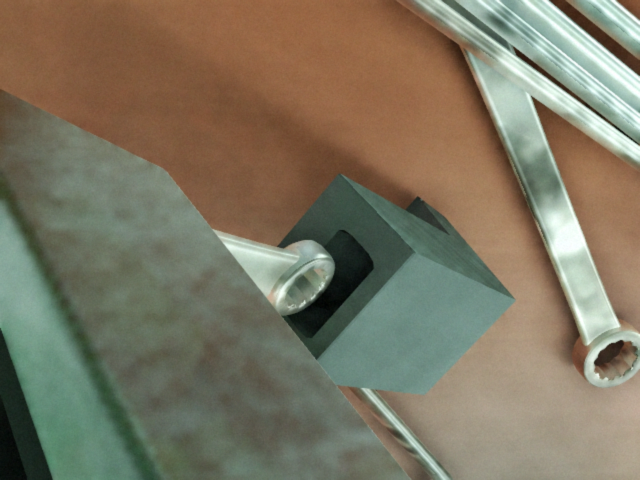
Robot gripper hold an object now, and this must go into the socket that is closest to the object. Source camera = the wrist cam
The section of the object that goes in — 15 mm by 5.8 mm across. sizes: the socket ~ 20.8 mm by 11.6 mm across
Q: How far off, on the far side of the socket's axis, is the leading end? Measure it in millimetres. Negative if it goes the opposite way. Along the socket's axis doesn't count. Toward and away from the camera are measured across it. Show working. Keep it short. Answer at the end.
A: Leading end at x=316, y=283, socket at x=325, y=283
Gap along the axis ≈ 1.6 mm
Pushed straight in, it lands at x=320, y=284
Its miss has a component of 4.1 px away from the camera
Scale that way ≈ 4.23 px/mm
Offset = 4.1 / 4.23 = 1.0 mm
So: 1.0

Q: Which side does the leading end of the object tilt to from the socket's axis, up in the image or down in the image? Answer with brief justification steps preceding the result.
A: Leading end at x=316, y=283
20 mm back along its center line: x=259, y=268
If it were straight, that would be at x=252, y=263
The difference has a component of 3.4 px down in the image
At about 5.85 px/mm, that's 3.4 / 5.85 = 0.6 mm
Its tail end leans asin(0.6 / 20) = 2° that way, so its leading end points up in the image
So: up

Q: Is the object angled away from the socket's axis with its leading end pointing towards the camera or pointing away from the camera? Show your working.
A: If it were straight, the object would be seen about 35° from end-on
It's seen about 30° from end-on
Its tail end leans 35 - 30 = 5° towards the camera, so its leading end points away from the camera
So: away
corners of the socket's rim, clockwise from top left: x=342, y=225, x=378, y=264, x=307, y=342, x=276, y=301
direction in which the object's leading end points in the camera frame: [0.49, 0.17, 0.86]
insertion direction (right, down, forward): [0.54, 0.22, 0.81]
